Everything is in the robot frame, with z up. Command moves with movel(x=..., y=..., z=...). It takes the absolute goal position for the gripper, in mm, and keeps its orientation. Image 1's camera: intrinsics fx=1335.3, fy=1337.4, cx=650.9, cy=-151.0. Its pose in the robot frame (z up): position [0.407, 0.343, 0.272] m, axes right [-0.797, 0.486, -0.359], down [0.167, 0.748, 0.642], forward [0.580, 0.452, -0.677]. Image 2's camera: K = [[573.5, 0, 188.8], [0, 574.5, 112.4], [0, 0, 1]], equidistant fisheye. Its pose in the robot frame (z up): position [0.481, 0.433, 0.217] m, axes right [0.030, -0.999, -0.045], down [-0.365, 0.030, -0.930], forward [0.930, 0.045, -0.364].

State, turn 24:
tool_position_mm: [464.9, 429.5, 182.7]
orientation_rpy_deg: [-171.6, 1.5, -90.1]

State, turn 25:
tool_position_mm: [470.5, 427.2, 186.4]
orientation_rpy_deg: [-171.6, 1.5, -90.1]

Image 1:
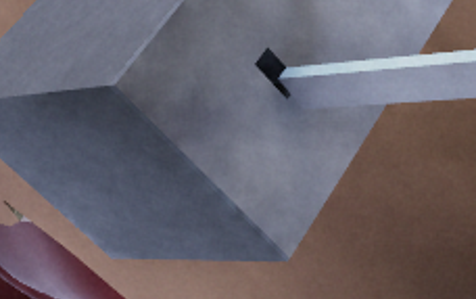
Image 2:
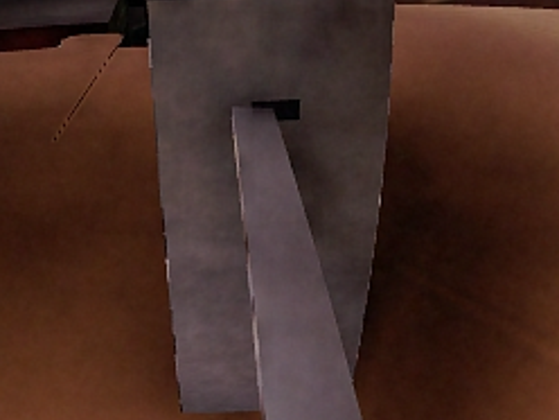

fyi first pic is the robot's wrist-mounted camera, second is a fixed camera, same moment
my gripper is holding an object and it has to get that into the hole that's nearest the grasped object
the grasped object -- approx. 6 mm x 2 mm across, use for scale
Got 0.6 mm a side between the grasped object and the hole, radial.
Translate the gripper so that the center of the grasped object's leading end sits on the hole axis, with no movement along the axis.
movel(x=470.5, y=423.7, z=186.7)

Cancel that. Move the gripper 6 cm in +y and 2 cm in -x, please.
movel(x=450.5, y=487.2, z=186.4)
